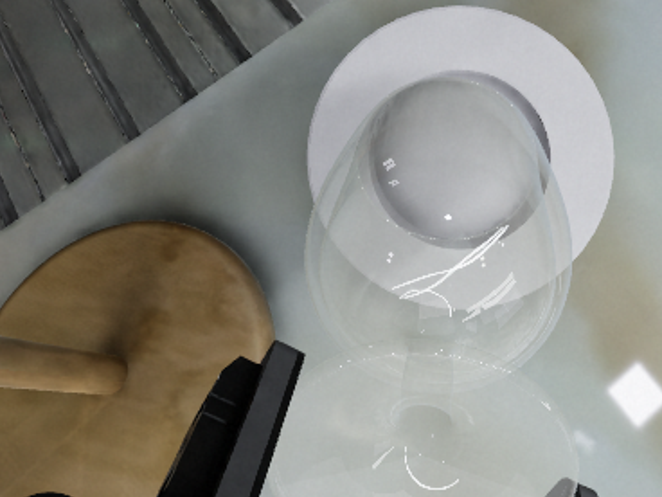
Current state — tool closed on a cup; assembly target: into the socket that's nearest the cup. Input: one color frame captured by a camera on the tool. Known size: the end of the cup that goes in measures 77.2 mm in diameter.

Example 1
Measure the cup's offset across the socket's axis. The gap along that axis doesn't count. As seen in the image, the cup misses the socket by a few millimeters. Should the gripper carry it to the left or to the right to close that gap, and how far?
To the right, 5.2 mm

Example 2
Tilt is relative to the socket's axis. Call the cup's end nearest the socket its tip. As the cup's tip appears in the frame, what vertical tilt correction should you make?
Tip tilted down

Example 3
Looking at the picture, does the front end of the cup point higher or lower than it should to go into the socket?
higher

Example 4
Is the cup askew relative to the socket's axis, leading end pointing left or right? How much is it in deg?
Right, 0.8°

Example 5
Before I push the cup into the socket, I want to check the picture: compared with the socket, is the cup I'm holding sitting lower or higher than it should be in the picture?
higher
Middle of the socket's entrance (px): (459, 160)
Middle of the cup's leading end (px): (446, 162)
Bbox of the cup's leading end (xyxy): [355, 75, 538, 241]
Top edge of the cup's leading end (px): (445, 75)
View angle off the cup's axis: 27.2°
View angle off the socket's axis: 11.6°

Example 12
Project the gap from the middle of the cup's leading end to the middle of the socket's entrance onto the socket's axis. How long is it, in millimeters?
Unclear from nearly end-on: probably 22 to 53 mm. A side view would help.
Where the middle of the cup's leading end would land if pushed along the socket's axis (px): (448, 146)
